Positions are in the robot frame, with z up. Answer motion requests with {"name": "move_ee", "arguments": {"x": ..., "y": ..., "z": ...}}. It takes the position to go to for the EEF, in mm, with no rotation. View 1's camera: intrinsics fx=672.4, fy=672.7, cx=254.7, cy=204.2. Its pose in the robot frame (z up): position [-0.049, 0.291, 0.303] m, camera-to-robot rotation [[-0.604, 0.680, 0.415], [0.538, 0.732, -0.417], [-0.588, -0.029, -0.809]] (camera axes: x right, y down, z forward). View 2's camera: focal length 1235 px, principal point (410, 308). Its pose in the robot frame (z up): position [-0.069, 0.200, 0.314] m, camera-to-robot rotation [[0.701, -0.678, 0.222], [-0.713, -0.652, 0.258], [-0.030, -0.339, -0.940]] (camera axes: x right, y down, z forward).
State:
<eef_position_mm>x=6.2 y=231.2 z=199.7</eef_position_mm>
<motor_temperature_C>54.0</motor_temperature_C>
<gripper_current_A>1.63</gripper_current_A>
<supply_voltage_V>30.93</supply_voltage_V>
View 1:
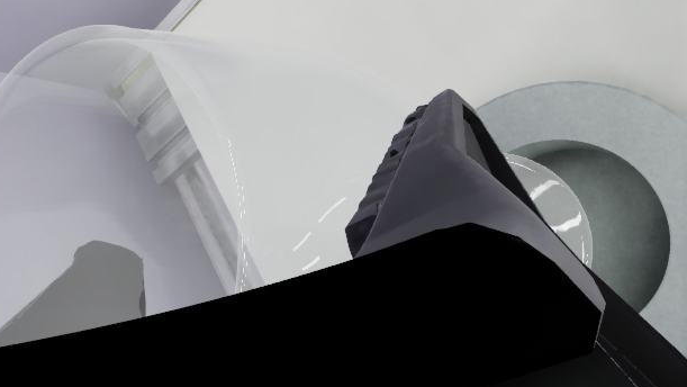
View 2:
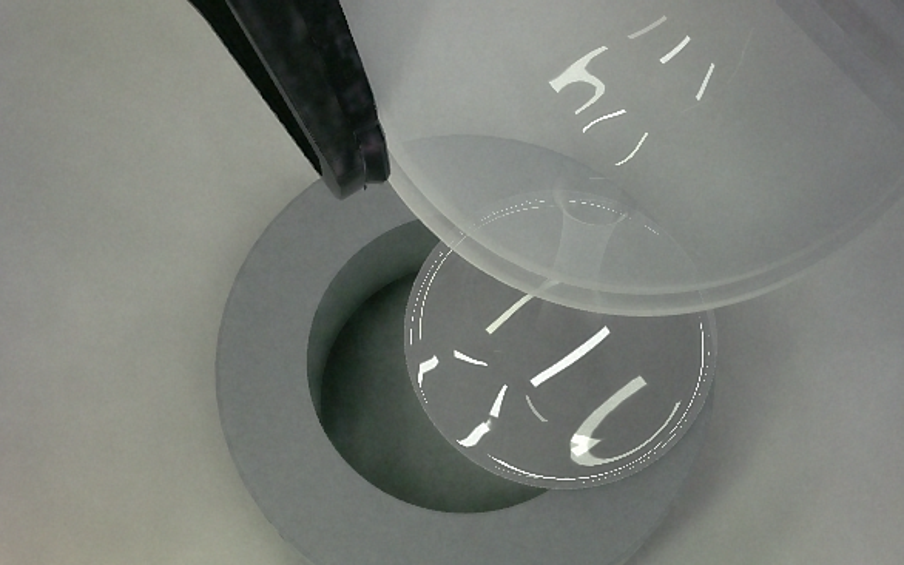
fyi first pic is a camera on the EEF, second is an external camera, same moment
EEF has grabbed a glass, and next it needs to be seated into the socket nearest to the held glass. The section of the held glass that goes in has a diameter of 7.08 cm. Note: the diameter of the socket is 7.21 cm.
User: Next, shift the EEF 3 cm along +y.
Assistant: {"name": "move_ee", "arguments": {"x": 6.2, "y": 261.2, "z": 199.7}}
